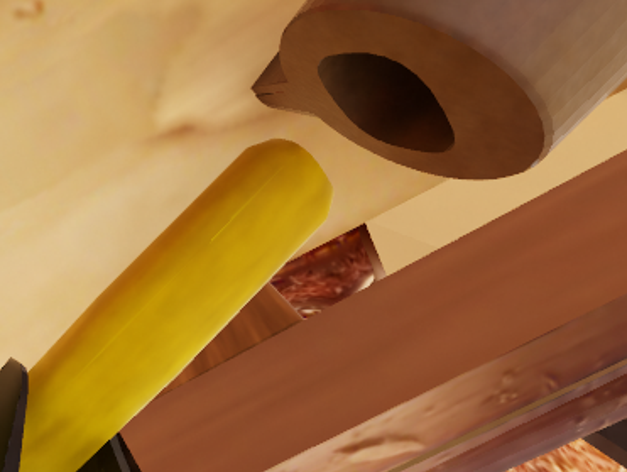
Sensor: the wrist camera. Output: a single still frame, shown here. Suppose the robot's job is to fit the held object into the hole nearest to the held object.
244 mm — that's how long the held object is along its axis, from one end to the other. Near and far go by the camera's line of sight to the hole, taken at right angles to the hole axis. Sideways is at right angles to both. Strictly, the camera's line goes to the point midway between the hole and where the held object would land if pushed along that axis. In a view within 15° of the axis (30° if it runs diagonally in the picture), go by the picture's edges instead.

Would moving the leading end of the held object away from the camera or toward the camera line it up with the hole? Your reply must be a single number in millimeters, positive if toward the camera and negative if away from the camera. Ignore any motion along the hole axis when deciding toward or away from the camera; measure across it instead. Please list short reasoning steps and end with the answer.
Leading end at (304, 164), hole at (380, 106)
Gap along the axis ≈ 12.9 mm
Pushed straight in, it lands at (347, 114)
Its miss has a component of 24.4 px away from the camera
Scale that way ≈ 2.44 px/mm
Offset = 24.4 / 2.44 = 10.0 mm
So: 10.0
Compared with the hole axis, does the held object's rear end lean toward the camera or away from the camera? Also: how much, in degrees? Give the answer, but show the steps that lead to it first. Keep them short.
Leading end at (304, 164)
50 mm back along its center line: (147, 324)
If it were straight, that would be at (165, 328)
The difference has a component of 12.6 px toward the camera
At about 1.74 px/mm, that's 12.6 / 1.74 = 7.2 mm
Its rear end leans asin(7.2 / 50) = 8° that way, so its leading end points away from the camera
So: toward, 8°
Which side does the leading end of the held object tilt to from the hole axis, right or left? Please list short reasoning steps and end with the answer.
Leading end at (304, 164)
50 mm back along its center line: (147, 324)
If it were straight, that would be at (165, 328)
The difference has a component of 15.2 px left
At about 4.26 px/mm, that's 15.2 / 4.26 = 3.6 mm
Its rear end leans asin(3.6 / 50) = 4° that way, so its leading end points right
So: right
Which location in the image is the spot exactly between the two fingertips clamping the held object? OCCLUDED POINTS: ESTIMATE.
(29, 435)
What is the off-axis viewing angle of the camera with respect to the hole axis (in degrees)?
66°
